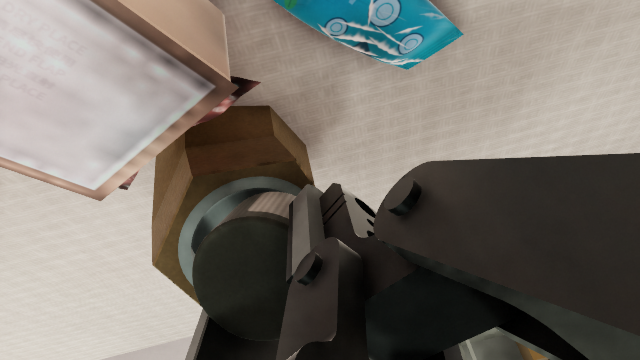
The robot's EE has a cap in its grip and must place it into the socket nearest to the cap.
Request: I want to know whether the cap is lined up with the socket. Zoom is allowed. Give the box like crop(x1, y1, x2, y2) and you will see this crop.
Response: crop(150, 90, 400, 340)
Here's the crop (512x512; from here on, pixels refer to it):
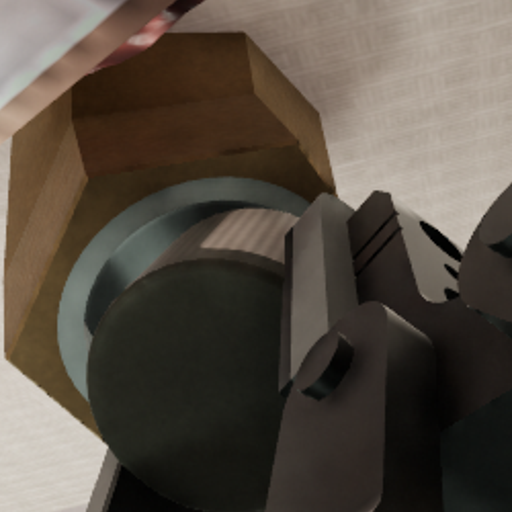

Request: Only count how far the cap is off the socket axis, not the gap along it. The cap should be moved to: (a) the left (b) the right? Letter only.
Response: a

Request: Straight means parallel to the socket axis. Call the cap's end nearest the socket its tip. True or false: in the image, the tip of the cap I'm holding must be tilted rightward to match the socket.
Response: False

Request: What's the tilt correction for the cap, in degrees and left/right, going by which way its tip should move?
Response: 22° left

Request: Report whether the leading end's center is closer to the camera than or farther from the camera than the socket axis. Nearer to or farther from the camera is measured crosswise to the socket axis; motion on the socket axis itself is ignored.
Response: Closer

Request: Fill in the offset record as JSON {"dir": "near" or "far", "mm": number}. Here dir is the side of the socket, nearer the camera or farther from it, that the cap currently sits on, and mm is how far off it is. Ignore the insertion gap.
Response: {"dir": "near", "mm": 1.2}

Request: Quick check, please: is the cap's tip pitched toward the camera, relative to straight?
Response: No

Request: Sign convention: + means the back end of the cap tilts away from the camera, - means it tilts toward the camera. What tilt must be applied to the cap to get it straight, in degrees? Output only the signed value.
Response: +20
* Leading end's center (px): (260, 315)
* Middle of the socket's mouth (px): (213, 314)
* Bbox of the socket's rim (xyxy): [83, 200, 329, 417]
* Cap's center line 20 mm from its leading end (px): (224, 382)
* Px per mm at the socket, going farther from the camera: 5.8
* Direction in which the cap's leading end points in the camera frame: [0.10, -0.23, 0.97]
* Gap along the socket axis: 7.3 mm
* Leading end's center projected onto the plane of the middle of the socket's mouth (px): (246, 289)
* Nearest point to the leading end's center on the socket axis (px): (225, 341)
